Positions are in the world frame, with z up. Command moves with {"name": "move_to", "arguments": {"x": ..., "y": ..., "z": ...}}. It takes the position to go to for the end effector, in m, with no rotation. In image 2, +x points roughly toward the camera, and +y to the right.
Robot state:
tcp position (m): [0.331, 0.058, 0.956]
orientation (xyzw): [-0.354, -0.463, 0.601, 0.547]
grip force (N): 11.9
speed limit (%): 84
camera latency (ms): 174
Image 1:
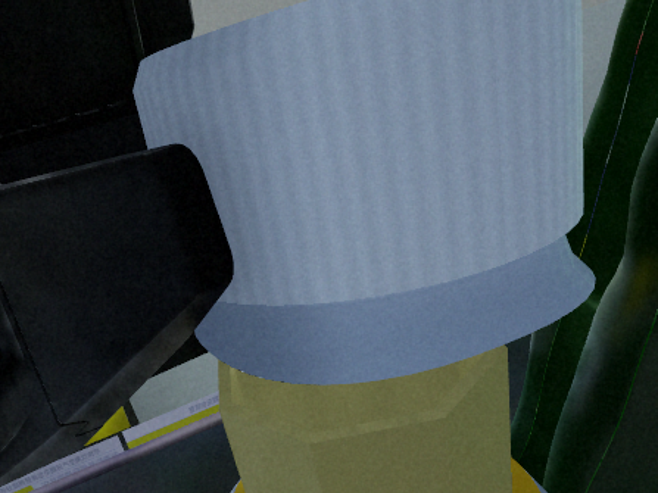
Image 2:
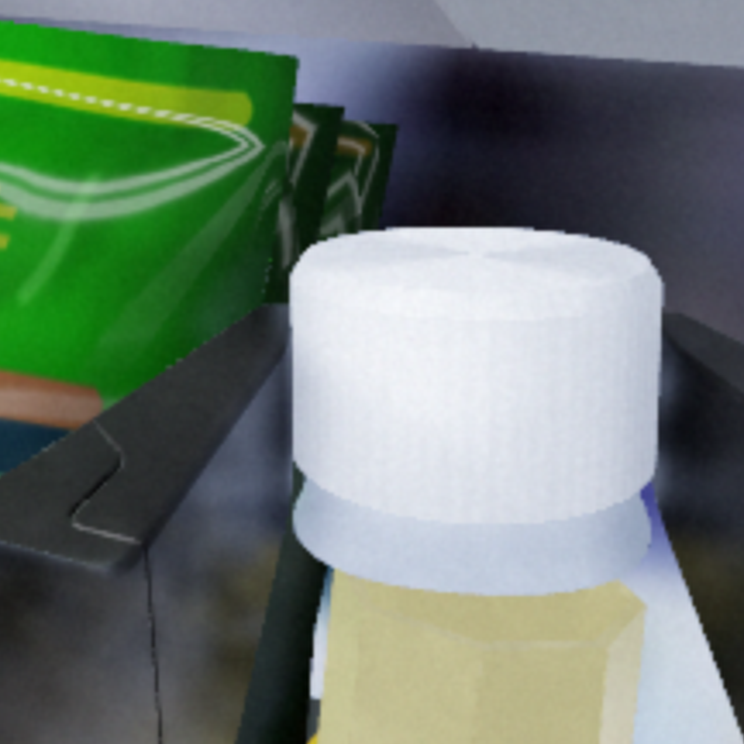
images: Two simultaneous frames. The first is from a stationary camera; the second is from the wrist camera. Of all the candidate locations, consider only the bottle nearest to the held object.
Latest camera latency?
174 ms
